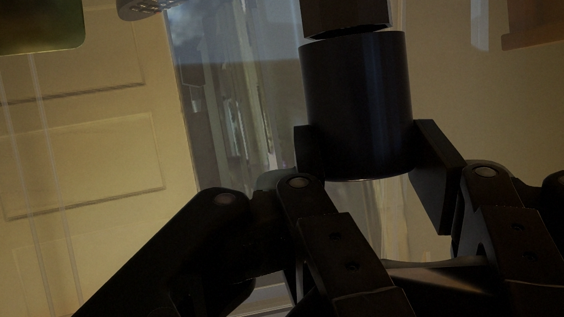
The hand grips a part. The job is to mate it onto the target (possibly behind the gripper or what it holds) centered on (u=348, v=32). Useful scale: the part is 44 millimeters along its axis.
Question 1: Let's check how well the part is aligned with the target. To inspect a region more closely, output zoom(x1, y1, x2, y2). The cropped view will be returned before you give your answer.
zoom(230, 10, 440, 220)
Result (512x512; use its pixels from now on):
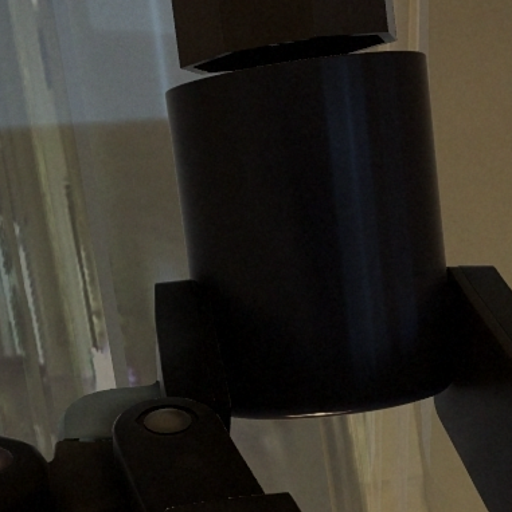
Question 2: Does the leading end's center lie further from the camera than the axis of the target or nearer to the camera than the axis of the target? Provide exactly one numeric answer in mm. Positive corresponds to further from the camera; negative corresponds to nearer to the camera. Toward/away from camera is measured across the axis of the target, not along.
+2
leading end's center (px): (293, 74)
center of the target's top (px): (289, 54)
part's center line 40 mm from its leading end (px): (327, 369)
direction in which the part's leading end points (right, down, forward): [-0.13, -0.99, -0.11]
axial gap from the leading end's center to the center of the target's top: 2 mm
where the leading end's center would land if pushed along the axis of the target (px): (291, 56)
